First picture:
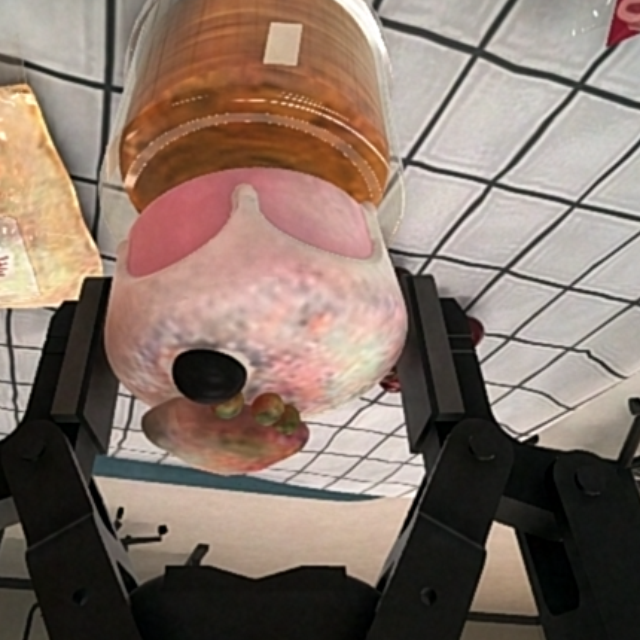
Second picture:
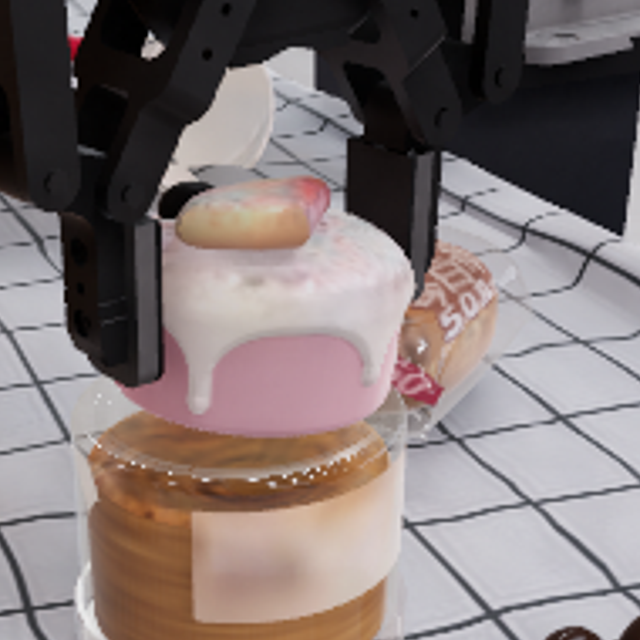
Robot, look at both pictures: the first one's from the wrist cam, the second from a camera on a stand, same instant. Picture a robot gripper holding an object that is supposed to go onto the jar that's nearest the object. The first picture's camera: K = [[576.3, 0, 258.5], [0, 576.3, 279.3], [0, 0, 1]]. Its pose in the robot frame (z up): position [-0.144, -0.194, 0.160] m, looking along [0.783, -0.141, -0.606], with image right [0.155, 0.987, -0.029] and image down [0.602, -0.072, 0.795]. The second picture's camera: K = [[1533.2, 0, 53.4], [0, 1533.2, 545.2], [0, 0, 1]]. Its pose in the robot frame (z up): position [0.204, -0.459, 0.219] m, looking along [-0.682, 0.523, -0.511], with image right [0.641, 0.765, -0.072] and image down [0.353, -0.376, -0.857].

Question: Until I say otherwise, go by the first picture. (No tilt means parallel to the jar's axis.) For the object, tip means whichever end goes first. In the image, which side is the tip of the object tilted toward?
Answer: Left
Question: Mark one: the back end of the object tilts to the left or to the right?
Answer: right
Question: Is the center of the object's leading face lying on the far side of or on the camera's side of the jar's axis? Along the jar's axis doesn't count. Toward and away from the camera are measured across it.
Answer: Far side
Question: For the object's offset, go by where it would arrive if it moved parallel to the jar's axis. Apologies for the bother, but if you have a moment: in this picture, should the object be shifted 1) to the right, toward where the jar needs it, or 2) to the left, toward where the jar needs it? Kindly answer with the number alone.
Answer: 2
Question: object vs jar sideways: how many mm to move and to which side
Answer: 1 mm, left
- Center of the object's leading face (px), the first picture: (254,250)
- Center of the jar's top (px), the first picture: (251,221)
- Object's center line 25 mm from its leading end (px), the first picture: (261,330)
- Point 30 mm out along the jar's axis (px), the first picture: (247,314)
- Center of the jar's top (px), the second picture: (235,404)
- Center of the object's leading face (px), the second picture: (249,385)
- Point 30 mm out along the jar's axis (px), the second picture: (234,288)
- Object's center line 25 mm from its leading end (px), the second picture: (258,284)
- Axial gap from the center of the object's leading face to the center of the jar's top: 0.6 cm
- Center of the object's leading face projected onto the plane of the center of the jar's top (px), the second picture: (249,409)
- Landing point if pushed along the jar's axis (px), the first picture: (255,232)
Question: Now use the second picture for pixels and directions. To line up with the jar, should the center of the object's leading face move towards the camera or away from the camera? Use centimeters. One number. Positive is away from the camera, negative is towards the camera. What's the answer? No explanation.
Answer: 0.3
